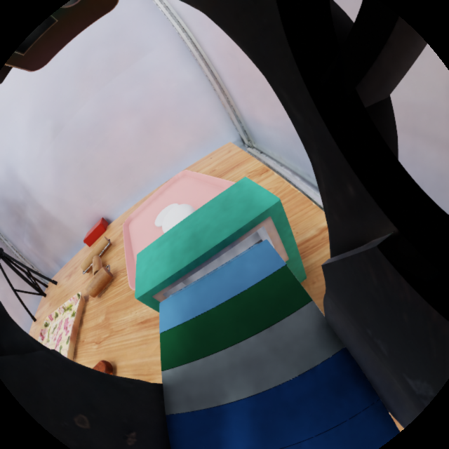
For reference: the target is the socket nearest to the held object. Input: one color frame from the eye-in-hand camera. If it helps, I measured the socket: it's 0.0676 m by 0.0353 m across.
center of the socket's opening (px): [226, 278]
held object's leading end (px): [223, 285]
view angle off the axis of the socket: 50°
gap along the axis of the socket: 6.3 mm
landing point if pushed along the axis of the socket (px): [219, 277]
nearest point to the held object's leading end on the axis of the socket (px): [229, 286]
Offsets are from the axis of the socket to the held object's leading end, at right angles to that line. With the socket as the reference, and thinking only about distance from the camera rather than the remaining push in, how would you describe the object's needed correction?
Further from the camera
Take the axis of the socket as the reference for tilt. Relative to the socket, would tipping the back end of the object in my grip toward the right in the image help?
Yes
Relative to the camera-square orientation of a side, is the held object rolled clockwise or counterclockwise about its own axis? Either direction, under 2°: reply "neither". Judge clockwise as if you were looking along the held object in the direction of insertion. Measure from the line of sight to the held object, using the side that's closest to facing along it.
counterclockwise
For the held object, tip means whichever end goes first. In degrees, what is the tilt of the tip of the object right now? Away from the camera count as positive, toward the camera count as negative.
+4°
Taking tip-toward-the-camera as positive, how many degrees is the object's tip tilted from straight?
-4 degrees
